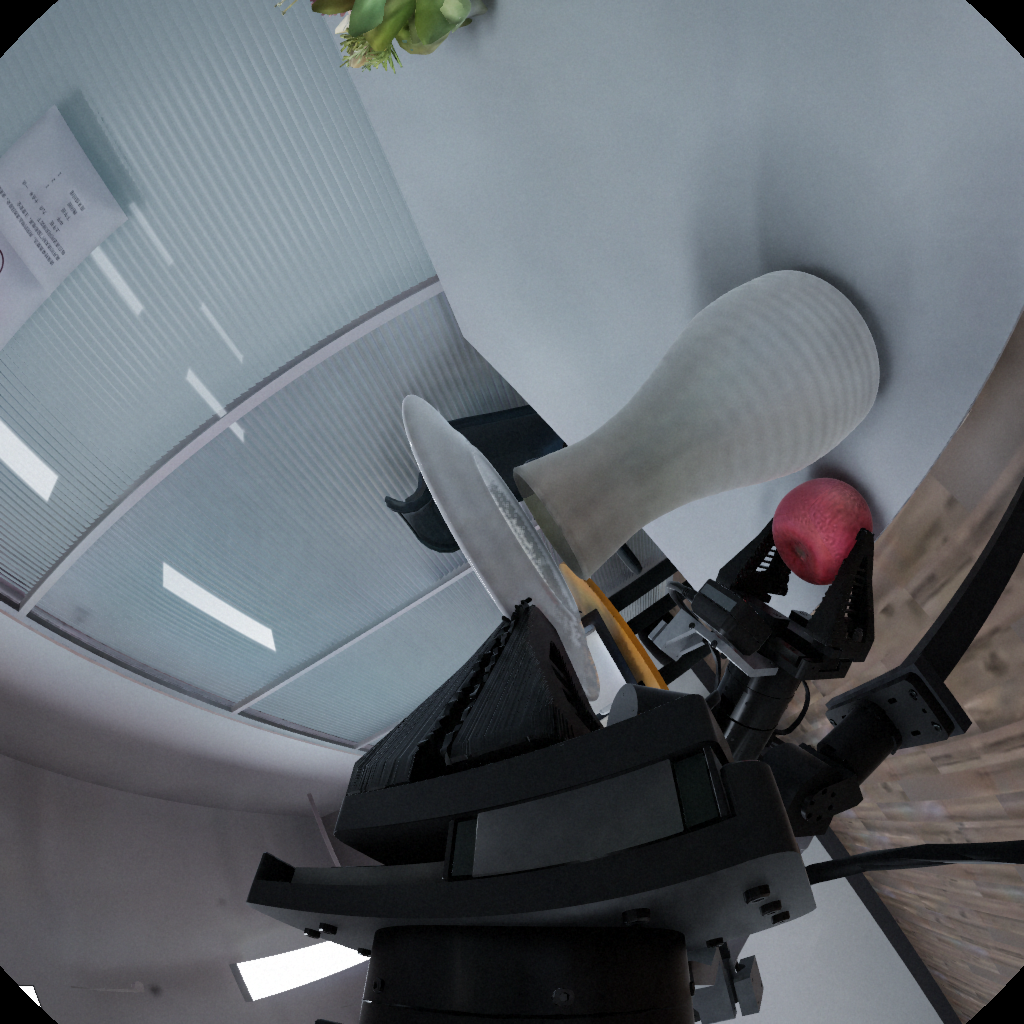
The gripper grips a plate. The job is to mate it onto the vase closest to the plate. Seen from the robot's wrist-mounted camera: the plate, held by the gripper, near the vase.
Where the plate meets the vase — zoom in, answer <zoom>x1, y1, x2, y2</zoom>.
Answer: <zoom>430, 390, 700, 660</zoom>
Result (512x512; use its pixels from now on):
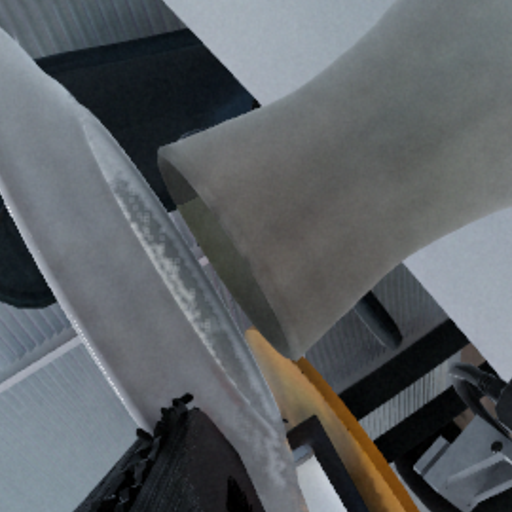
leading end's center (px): [184, 269]
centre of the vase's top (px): [223, 257]
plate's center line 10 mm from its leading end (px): [148, 291]
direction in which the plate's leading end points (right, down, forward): [0.84, -0.53, -0.11]
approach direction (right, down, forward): [0.84, -0.54, 0.08]
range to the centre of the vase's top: 20.9 cm
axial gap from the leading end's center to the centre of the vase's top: 9.1 mm
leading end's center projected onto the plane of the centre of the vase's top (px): [217, 248]
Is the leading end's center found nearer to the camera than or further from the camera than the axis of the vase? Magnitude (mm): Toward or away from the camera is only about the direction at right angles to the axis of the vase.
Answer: Hard to tell from this view: probably between 11.0 mm nearer and 4.0 mm further. A closer look or another angle would help.
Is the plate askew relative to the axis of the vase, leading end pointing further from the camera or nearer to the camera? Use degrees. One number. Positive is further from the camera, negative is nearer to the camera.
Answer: -10
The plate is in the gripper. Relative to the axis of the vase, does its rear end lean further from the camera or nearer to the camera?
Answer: further
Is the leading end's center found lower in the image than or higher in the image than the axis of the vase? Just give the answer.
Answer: higher
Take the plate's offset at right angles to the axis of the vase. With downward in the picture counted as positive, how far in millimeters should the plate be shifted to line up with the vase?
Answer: +2.6 mm
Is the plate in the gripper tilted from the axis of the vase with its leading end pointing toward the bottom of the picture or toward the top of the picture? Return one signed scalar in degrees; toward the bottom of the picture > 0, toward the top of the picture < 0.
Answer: 1
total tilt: 11 degrees
